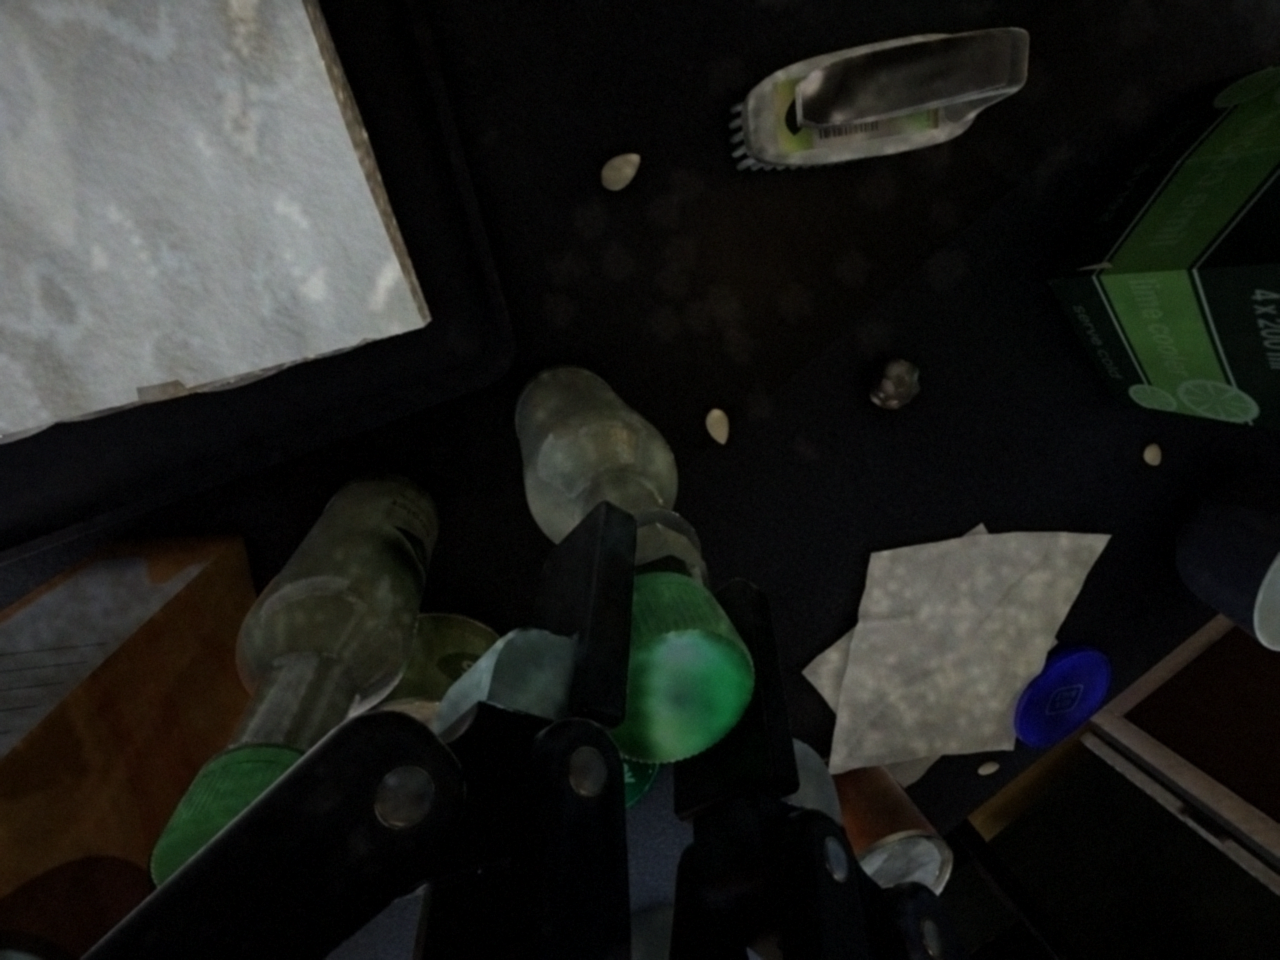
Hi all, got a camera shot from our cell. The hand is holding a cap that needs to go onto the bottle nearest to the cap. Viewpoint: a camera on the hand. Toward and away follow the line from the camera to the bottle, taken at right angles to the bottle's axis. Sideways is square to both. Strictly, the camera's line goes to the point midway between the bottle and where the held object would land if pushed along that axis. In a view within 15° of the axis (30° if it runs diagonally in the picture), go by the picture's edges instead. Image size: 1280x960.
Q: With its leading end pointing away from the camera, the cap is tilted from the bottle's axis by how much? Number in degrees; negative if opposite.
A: -1
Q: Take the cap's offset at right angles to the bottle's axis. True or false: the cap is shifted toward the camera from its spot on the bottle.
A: True
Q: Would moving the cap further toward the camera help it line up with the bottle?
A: No
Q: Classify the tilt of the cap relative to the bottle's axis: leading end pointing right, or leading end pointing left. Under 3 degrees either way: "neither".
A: neither
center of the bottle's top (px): (663, 595)
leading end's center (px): (650, 637)
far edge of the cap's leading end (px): (676, 687)
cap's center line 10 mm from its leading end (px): (666, 675)
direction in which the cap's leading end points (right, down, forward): [-0.24, -0.35, 0.91]
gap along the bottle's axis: 14 mm
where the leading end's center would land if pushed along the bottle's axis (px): (632, 596)
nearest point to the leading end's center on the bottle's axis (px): (684, 635)
